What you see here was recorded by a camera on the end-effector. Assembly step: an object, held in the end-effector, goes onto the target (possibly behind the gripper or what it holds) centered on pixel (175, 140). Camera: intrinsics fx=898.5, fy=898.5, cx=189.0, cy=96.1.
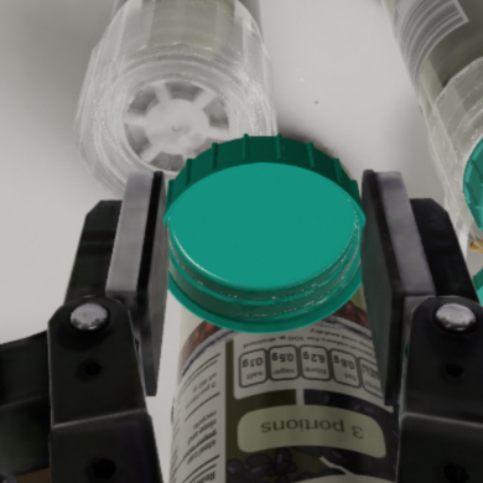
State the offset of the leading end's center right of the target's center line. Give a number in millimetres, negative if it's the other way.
18.4
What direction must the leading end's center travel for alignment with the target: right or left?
Left
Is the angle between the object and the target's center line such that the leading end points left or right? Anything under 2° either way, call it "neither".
neither
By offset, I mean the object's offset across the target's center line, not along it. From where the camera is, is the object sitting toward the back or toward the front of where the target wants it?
front
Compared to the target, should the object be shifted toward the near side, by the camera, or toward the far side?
Toward the far side, 3.0 mm.
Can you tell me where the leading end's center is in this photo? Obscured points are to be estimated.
(261, 213)
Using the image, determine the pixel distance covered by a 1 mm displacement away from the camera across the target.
3.7
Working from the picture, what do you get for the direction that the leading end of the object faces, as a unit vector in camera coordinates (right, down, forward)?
[0.05, -0.51, 0.86]
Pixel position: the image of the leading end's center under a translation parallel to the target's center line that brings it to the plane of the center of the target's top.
(256, 131)
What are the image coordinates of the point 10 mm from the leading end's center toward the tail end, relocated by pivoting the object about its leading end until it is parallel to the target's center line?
(263, 246)
